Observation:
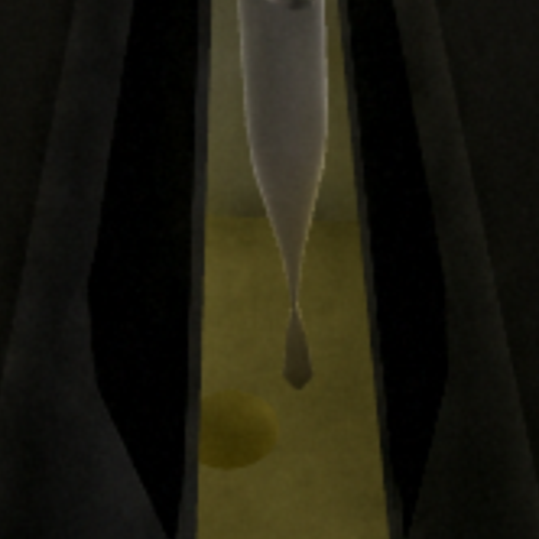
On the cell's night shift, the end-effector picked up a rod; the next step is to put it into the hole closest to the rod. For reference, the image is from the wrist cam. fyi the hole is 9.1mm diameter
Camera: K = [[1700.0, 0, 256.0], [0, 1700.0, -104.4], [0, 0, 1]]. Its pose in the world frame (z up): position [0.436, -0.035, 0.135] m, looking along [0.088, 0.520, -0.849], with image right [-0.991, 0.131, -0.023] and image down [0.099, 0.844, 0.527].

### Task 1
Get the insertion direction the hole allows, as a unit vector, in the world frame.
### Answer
[0.09, 1.00, 0.00]
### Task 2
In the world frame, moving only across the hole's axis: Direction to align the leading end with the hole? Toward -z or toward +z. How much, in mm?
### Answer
+z, 3.0 mm
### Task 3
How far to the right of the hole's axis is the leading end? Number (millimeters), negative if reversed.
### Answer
6.5
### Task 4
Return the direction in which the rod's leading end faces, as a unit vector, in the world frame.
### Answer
[0.09, 0.99, -0.14]
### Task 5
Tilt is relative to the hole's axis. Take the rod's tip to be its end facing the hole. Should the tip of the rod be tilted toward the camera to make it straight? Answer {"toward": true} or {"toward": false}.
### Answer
{"toward": true}
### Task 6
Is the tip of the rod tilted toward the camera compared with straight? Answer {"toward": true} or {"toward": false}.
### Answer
{"toward": false}
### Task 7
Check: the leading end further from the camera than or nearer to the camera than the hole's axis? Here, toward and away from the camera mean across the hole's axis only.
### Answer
further
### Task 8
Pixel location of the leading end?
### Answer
(298, 387)
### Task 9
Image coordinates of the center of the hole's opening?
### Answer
(230, 429)
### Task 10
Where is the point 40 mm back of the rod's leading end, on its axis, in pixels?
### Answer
(284, 84)
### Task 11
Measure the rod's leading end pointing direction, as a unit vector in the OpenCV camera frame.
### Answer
[0.04, 0.77, 0.64]
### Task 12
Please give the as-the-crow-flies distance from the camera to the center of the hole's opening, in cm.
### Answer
16.3 cm
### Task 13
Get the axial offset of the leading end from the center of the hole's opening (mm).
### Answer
2.1 mm
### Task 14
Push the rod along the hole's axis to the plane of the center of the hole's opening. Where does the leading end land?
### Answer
(299, 402)
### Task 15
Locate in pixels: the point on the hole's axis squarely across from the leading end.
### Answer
(228, 413)
